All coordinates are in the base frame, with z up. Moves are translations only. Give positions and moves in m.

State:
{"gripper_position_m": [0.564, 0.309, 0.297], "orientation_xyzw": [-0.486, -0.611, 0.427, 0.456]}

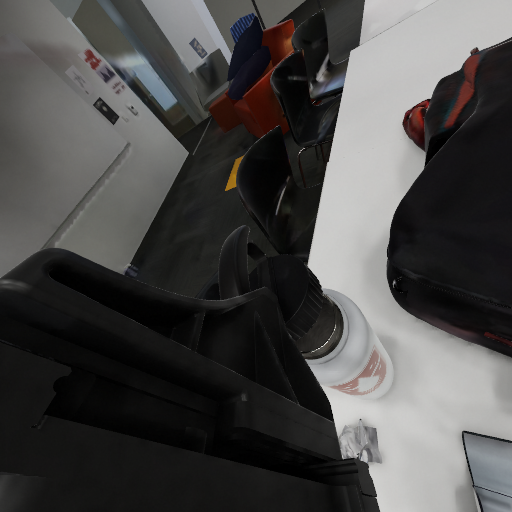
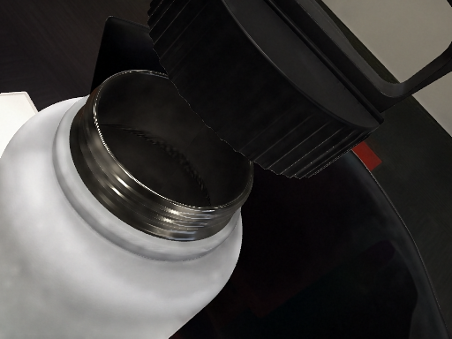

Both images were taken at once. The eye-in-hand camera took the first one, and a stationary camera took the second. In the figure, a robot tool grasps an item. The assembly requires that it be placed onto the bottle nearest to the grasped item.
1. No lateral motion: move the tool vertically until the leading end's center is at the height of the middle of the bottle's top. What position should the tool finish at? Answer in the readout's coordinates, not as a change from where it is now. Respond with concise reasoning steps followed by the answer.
Now at [0.564, 0.309, 0.297]
Move by [0.000, 0.000, -0.027]
x: 0.564 + 0.000 = 0.564
y: 0.309 + 0.000 = 0.309
z: 0.297 - 0.027 = 0.270
=> [0.564, 0.309, 0.270]
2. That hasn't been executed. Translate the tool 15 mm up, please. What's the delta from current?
[0.000, 0.000, 0.015]
